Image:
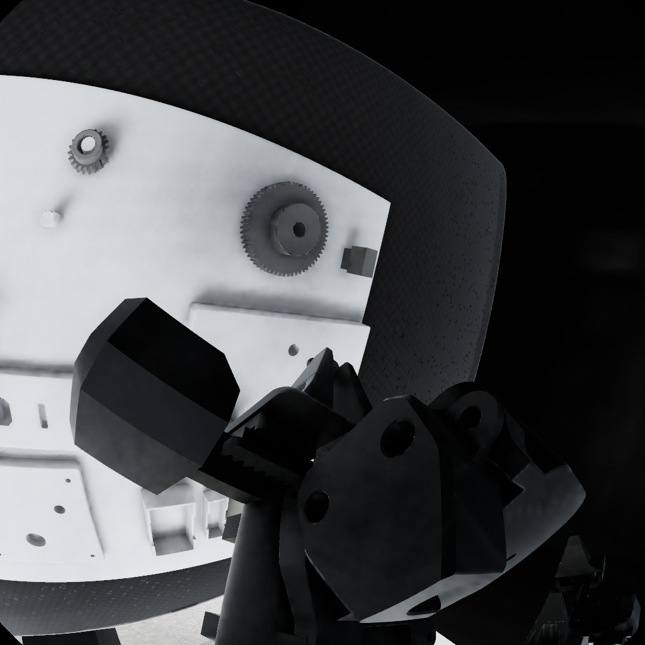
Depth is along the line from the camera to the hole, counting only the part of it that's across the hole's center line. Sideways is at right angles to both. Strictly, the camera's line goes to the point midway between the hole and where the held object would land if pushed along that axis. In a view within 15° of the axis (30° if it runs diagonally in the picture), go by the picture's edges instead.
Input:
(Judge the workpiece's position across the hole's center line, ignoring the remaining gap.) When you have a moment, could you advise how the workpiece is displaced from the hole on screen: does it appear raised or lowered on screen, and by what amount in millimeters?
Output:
Lowered, 1.6 mm
